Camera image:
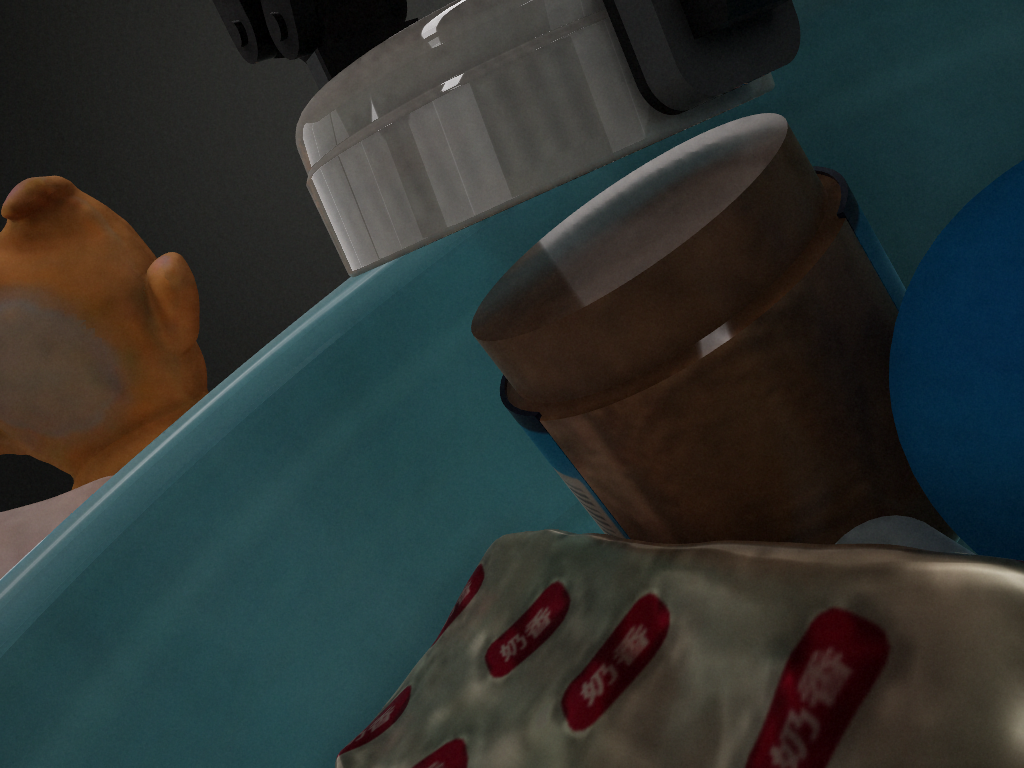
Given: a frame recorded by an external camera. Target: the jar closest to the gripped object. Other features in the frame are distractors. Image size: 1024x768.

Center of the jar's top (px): (617, 224)
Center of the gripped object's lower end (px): (555, 187)
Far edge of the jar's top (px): (595, 196)
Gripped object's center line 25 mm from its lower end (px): (491, 32)
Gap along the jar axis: 13 mm
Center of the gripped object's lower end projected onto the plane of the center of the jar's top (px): (599, 252)
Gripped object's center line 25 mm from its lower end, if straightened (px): (460, 47)

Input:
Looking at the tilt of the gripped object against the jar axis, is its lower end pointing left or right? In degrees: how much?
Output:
Left, 12°

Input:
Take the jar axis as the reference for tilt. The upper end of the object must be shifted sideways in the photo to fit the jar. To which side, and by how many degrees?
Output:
Left, 12°

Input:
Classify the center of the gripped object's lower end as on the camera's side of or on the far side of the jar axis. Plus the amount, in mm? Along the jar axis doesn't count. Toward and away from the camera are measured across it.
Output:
Camera's side, 9 mm

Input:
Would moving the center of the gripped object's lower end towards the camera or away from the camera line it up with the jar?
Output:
Away

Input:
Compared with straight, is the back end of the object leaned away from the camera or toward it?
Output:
Away from the camera

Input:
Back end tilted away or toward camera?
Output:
away
